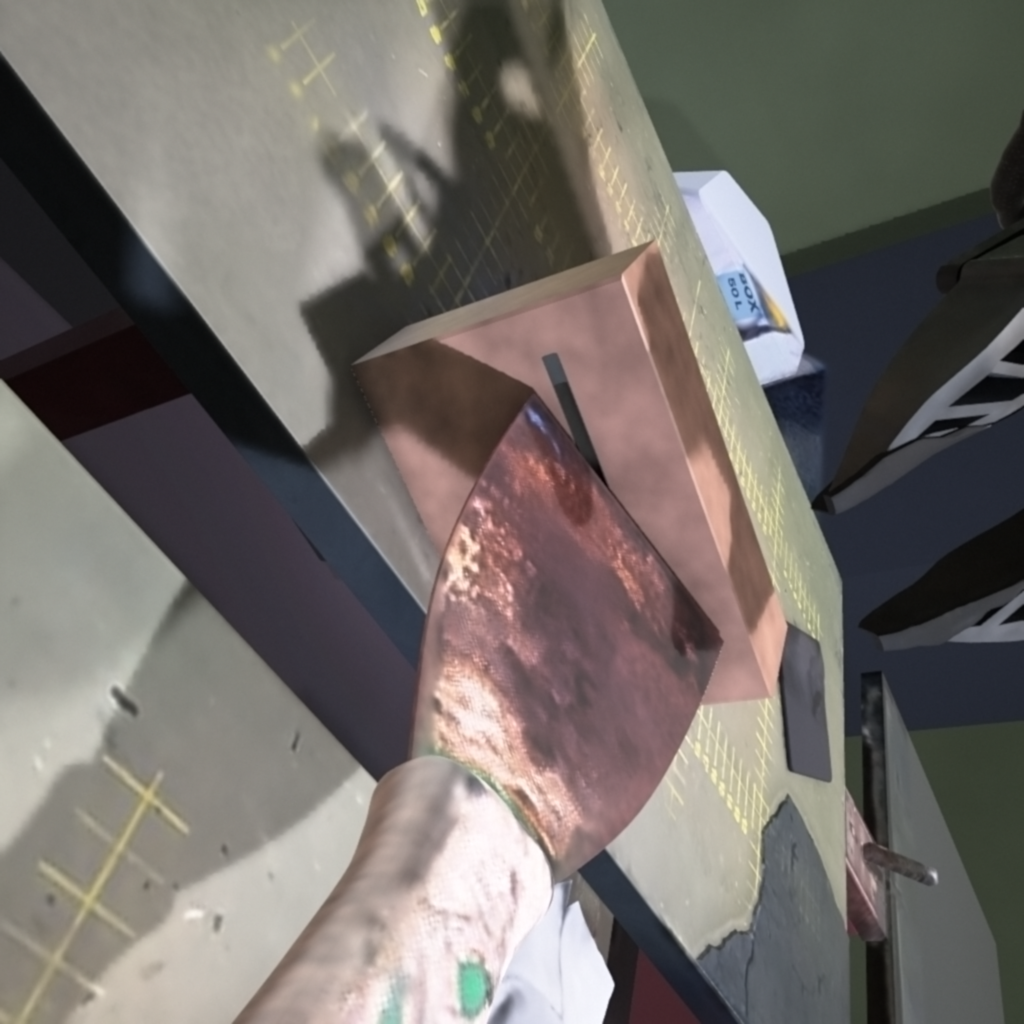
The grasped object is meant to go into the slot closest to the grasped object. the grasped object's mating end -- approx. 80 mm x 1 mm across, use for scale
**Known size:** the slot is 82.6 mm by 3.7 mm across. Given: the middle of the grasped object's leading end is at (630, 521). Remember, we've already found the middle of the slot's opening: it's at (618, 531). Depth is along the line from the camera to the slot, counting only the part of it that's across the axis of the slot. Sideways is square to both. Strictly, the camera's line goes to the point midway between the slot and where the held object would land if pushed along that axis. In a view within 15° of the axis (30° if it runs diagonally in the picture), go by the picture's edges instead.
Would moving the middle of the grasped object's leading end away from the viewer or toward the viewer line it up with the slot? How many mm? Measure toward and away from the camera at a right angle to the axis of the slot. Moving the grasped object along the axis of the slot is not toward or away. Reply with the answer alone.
away, 5.7 mm
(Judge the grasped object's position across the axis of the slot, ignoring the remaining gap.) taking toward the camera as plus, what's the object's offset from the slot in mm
+5.7 mm
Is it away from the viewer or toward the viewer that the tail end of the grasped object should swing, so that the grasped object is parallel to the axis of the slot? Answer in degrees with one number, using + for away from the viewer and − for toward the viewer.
0
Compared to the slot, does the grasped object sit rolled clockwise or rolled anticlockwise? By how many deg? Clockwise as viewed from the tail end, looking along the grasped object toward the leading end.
anticlockwise, 17°
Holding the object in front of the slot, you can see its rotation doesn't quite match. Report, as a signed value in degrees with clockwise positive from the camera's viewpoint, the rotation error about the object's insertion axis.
-17 degrees
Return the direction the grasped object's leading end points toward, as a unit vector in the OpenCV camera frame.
[0.34, -0.46, 0.82]
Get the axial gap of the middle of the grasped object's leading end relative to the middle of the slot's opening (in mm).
2.3 mm
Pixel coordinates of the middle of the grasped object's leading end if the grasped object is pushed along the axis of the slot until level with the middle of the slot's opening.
(633, 517)
